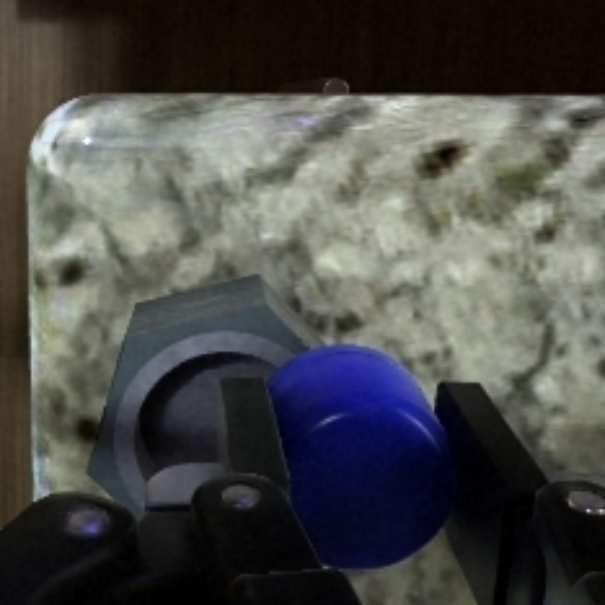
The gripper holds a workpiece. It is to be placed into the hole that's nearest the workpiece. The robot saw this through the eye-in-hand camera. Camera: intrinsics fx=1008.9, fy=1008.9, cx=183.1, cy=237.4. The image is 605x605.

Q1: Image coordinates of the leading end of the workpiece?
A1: [339, 427]
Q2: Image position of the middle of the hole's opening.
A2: [225, 441]
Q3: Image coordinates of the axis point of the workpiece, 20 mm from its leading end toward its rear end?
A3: [360, 485]
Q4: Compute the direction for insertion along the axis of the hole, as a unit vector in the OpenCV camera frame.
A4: [0.02, -0.15, 0.99]
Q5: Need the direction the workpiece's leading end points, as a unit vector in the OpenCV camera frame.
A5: [-0.02, -0.26, 0.97]
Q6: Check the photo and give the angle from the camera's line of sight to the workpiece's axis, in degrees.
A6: 27 degrees
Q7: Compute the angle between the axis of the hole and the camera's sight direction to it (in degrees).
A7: 20 degrees
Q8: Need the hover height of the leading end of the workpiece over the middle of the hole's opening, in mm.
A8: 3.6 mm
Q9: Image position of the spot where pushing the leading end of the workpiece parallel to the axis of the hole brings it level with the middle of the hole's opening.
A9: [336, 420]
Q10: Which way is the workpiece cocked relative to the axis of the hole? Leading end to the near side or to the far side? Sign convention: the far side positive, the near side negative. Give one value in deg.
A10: -7
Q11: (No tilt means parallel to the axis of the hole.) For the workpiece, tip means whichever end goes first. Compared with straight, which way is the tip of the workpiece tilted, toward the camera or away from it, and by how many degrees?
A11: Toward the camera, 7°
